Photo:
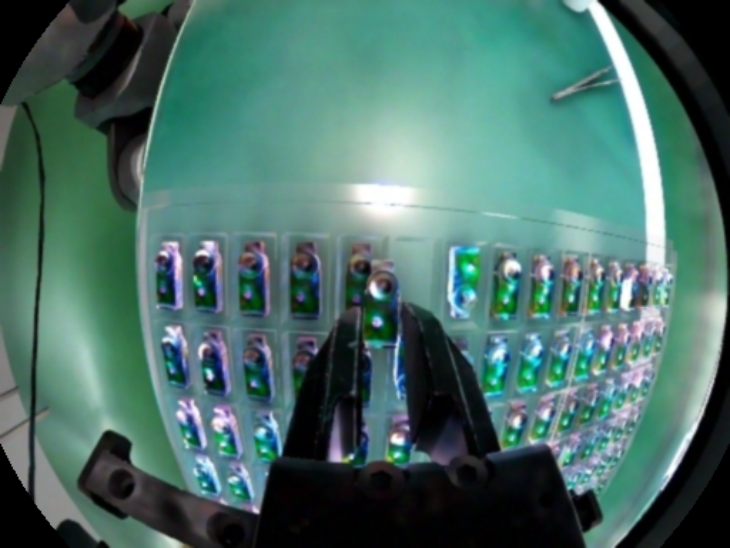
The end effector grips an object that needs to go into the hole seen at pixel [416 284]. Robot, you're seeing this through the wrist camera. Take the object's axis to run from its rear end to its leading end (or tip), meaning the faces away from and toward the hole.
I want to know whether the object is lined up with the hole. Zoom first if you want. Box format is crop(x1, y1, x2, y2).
crop(260, 210, 470, 420)
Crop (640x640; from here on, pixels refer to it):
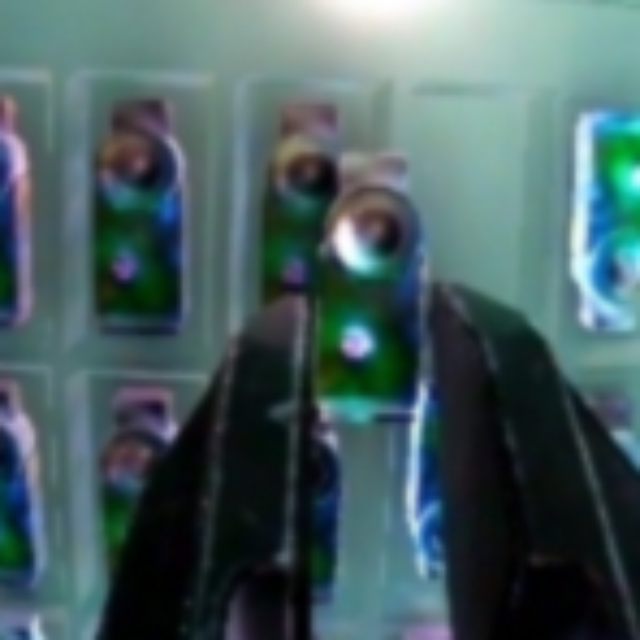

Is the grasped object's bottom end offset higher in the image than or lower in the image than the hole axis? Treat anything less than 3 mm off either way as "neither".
Lower

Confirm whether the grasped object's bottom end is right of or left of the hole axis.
Left

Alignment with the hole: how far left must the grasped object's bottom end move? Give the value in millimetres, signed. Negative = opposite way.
-16.7

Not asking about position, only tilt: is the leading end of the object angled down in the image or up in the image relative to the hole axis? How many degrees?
Down, 4°

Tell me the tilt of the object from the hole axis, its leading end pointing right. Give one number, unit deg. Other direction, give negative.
3

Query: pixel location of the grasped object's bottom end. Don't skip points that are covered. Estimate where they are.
(368, 282)

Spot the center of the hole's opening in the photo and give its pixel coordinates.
(477, 228)

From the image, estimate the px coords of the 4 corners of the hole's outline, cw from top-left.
(409, 78), (556, 87), (537, 367), (395, 368)

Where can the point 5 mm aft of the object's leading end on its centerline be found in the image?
(370, 286)

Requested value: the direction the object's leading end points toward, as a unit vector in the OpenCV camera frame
[0.00, -0.01, 1.00]

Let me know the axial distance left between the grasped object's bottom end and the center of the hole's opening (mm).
8.7 mm

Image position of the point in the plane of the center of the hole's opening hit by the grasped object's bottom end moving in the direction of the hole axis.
(360, 270)

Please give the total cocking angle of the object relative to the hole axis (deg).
6°
